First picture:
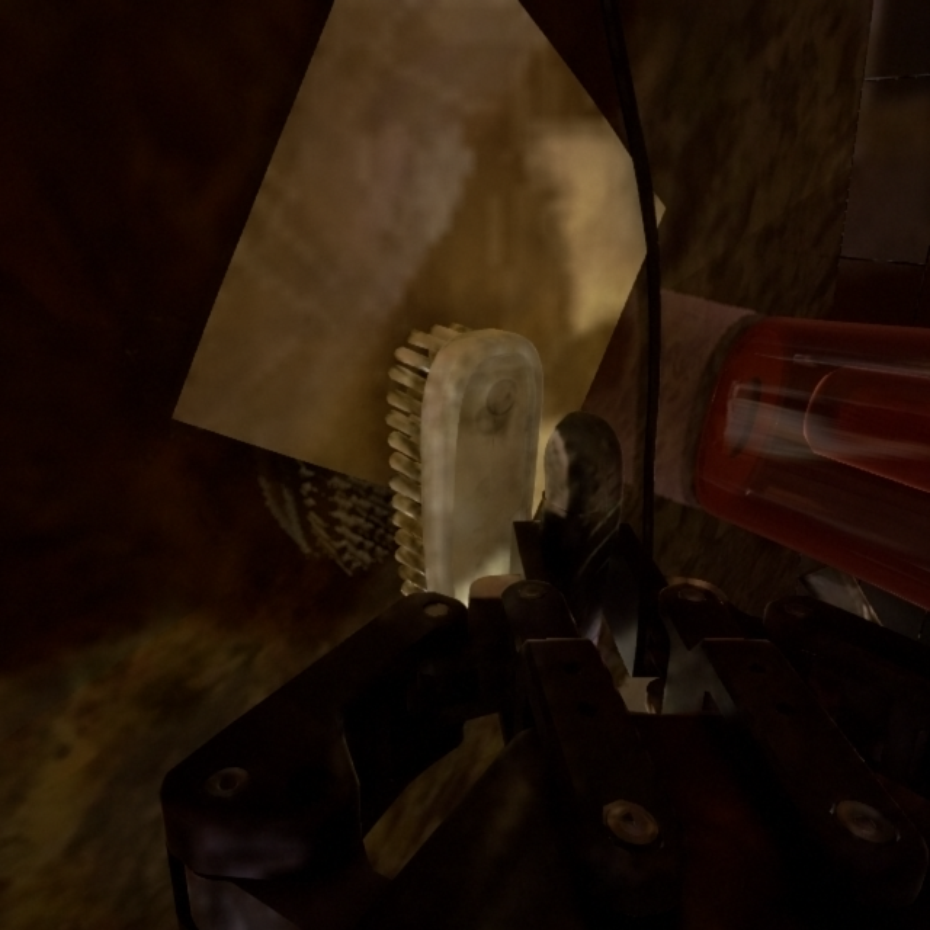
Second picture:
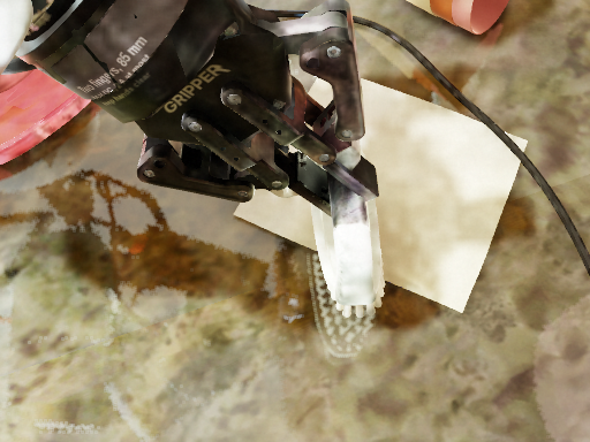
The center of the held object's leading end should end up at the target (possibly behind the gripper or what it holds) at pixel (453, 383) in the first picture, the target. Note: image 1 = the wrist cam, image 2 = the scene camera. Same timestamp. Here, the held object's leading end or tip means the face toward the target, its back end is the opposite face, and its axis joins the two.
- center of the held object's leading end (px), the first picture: (437,487)
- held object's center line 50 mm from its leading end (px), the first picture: (556,550)
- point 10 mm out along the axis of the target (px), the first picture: (474,390)
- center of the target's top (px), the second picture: (372,214)
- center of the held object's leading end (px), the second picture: (348,240)
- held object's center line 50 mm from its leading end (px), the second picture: (352,194)
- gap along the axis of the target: 15 mm
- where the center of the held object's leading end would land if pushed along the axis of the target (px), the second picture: (346,252)
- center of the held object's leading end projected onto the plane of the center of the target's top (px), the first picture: (407,471)

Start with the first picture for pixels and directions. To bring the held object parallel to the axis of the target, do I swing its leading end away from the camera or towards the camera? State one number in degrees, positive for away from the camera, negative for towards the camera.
-1.5

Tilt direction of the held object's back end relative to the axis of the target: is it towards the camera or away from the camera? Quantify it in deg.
towards, 1.5°

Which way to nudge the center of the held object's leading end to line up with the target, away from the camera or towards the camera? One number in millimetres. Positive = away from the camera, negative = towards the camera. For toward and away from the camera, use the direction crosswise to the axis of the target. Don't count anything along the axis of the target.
4

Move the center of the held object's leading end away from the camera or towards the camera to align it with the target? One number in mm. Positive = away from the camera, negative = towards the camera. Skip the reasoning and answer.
4

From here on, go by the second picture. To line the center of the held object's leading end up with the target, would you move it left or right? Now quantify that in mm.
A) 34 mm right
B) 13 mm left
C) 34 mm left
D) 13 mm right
D

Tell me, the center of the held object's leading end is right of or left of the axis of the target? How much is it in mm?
left, 13 mm
